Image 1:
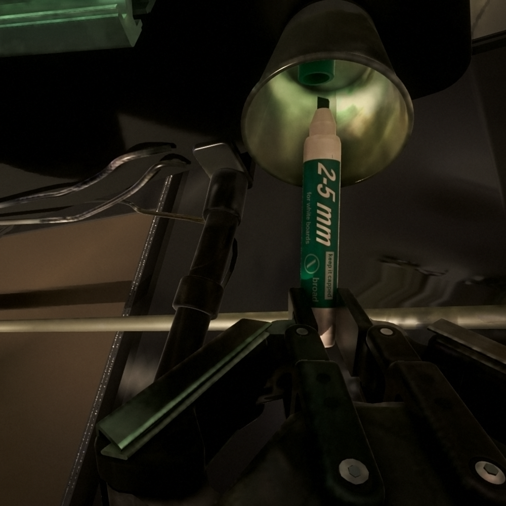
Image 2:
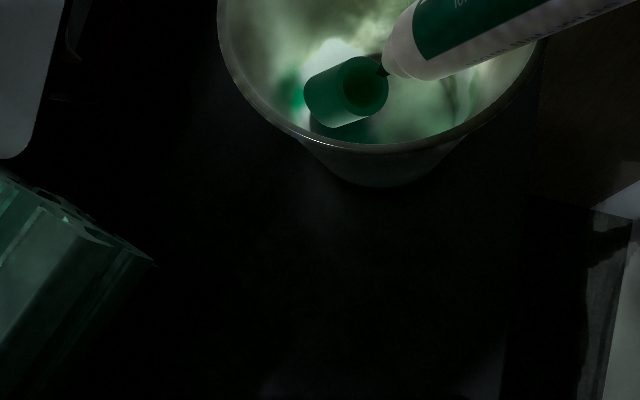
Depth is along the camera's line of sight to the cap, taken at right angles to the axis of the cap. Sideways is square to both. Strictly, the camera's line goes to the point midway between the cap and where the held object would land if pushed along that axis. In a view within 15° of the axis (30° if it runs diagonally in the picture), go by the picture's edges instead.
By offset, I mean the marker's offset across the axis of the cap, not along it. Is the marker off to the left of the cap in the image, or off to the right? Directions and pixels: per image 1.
It's off to the right.
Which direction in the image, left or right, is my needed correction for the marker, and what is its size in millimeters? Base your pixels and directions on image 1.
Left, 2.9 mm
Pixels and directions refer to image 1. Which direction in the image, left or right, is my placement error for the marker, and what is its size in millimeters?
Right, 2.9 mm
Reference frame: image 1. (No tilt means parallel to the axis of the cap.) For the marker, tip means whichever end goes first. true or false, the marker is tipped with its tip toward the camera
false
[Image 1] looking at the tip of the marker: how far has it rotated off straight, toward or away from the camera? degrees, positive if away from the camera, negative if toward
+5°
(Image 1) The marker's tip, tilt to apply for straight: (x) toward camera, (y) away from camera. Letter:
x
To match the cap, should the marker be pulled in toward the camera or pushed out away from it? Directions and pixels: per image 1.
Pushed out
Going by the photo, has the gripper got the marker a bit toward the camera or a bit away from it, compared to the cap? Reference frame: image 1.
A bit toward the camera, 1.1 mm.
